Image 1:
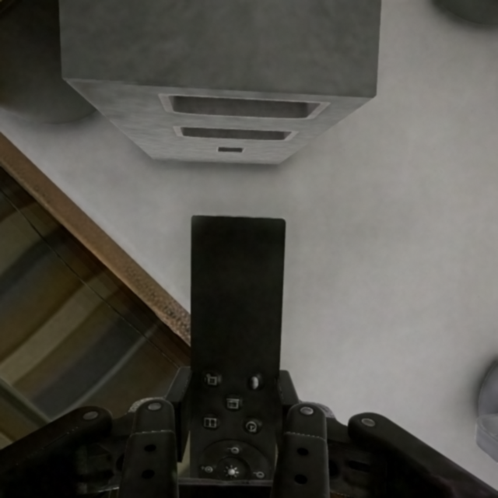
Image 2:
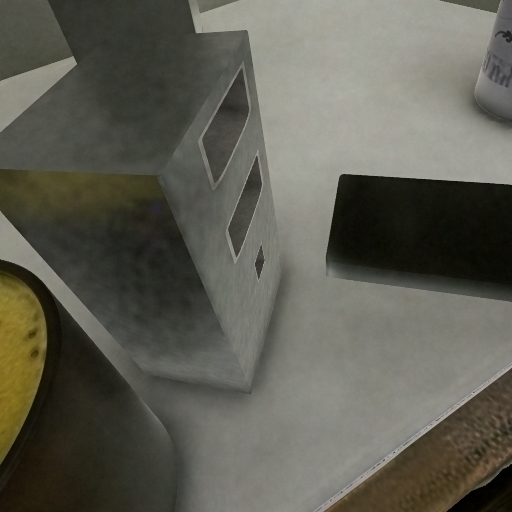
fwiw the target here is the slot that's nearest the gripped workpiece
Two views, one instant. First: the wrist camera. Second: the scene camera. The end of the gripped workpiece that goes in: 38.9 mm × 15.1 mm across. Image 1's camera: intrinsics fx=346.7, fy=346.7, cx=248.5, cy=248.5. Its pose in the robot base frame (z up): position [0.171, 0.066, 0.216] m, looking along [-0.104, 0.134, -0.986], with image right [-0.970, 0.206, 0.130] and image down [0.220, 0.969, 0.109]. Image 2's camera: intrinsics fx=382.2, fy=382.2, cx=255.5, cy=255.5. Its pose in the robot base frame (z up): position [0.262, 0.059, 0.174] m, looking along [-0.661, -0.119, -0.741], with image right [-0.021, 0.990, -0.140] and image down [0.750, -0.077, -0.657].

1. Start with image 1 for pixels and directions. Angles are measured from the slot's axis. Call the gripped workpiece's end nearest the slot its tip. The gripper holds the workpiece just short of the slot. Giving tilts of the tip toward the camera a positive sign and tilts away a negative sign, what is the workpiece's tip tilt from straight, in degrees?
+2°

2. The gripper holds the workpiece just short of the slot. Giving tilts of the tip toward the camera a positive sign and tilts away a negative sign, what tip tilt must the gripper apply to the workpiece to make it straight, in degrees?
-2°

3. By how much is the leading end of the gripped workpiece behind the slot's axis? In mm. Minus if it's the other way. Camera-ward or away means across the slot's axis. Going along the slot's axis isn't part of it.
10.7

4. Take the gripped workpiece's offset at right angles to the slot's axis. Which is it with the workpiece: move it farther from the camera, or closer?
Move it closer to the camera, 10.7 mm.

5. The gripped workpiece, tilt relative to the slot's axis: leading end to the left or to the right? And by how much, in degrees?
1 degree right

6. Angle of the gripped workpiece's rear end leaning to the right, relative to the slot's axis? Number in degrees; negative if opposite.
-1

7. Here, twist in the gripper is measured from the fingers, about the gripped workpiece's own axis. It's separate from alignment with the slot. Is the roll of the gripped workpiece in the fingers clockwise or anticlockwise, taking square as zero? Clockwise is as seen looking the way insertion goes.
Anticlockwise

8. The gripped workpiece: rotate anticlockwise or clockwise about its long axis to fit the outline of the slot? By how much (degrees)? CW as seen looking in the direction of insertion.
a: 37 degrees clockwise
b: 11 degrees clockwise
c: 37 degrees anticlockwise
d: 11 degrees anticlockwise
b

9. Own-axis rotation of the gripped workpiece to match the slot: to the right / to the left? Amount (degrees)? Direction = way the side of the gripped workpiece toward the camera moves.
11 degrees right

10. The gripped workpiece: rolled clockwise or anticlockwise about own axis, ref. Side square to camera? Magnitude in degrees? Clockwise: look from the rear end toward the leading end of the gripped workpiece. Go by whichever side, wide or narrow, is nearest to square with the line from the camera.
7 degrees anticlockwise
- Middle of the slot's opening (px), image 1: (235, 134)
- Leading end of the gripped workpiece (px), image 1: (239, 216)
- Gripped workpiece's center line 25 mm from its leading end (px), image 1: (238, 273)
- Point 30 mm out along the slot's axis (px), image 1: (234, 213)
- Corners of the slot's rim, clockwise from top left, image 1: (179, 126), (292, 131), (282, 140), (183, 136)
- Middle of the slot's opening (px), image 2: (247, 205)
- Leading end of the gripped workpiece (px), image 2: (332, 225)
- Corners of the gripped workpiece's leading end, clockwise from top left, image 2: (339, 172), (338, 196), (324, 279), (324, 260)
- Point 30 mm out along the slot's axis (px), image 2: (327, 210)
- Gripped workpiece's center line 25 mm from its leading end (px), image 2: (401, 232)
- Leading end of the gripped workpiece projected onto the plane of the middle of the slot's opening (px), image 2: (253, 219)
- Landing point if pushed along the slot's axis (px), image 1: (241, 140)

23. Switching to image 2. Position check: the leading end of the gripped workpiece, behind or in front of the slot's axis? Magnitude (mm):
9.6 mm behind

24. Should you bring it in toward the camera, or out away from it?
In toward the camera
